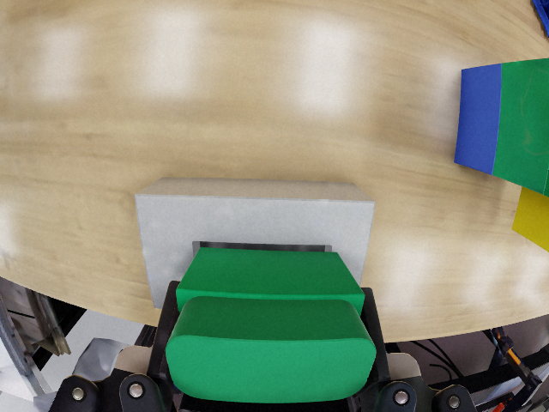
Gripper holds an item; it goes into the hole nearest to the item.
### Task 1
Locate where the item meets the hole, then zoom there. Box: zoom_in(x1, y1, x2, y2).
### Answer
zoom_in(170, 152, 430, 412)
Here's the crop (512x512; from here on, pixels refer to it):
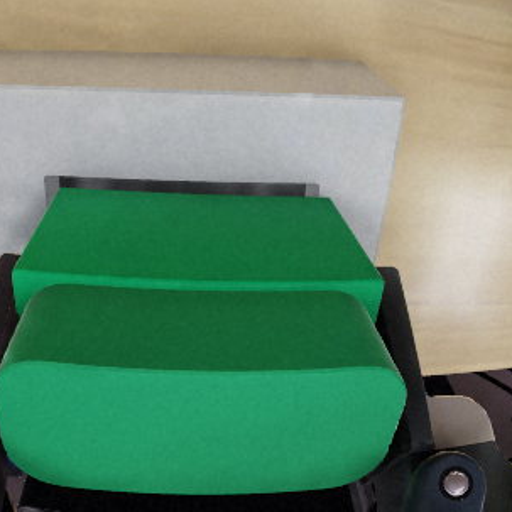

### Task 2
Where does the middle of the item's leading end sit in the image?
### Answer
(193, 254)

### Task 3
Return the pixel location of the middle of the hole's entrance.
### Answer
(180, 242)

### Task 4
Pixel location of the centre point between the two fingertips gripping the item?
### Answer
(196, 279)

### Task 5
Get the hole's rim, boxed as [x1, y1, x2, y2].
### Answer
[43, 174, 320, 296]

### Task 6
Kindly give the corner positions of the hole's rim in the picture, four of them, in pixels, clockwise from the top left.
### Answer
(43, 174), (320, 183), (303, 296), (56, 289)

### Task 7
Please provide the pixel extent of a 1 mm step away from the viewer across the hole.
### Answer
3.4

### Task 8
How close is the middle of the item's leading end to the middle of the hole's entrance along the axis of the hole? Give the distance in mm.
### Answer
6.5 mm

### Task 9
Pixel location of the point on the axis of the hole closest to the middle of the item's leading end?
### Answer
(179, 257)

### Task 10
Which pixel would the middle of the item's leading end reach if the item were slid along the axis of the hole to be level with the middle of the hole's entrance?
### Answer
(193, 239)

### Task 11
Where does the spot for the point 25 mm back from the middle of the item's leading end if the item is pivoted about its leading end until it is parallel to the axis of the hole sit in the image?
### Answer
(192, 323)

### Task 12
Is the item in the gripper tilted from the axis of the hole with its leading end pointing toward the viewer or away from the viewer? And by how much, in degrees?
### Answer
5° away

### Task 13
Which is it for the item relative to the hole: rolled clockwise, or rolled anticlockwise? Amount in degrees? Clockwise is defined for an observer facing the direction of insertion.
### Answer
1° clockwise

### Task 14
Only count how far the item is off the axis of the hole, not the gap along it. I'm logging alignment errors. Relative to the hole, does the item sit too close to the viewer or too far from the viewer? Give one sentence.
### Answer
It sits too close to the viewer.

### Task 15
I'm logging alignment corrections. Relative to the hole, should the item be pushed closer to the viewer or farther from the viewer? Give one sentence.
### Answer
It should be pushed farther from the viewer.

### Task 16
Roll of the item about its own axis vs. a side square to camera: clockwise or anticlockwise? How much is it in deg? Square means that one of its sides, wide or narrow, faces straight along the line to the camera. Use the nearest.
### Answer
4° clockwise

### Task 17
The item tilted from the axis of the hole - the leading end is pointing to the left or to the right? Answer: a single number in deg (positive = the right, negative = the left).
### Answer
-1

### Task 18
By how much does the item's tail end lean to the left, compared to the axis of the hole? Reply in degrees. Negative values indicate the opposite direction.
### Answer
-1
